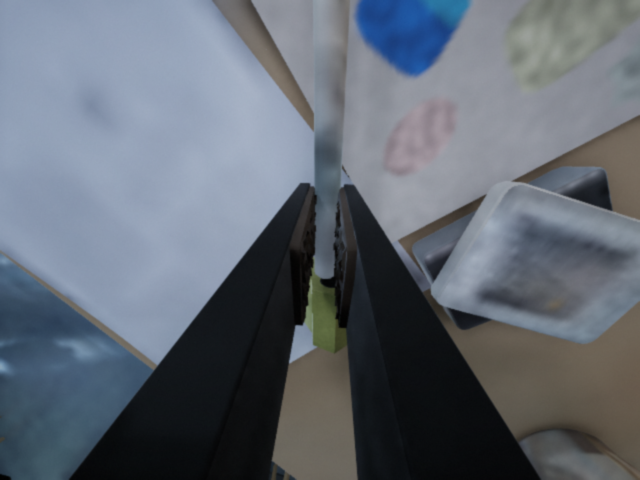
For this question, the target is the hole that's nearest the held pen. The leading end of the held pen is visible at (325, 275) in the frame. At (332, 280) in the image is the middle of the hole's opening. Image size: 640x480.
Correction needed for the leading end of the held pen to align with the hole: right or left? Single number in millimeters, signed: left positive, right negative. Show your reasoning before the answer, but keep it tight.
Leading end at (325, 275), hole at (332, 280)
Gap along the axis ≈ 2.8 mm
Pushed straight in, it lands at (325, 280)
Its miss has a component of 7.0 px left
Scale that way ≈ 2.13 px/mm
Offset = 7.0 / 2.13 = 3.3 mm
=> -3.3
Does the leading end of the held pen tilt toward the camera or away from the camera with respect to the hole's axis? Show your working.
If it were straight, the held pen would be seen about 58° from end-on
It's seen about 56° from end-on
Its tail end leans 58 - 56 = 2° toward the camera, so its leading end points away from the camera
=> Away
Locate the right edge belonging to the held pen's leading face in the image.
(335, 275)
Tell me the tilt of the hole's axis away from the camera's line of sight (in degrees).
57°
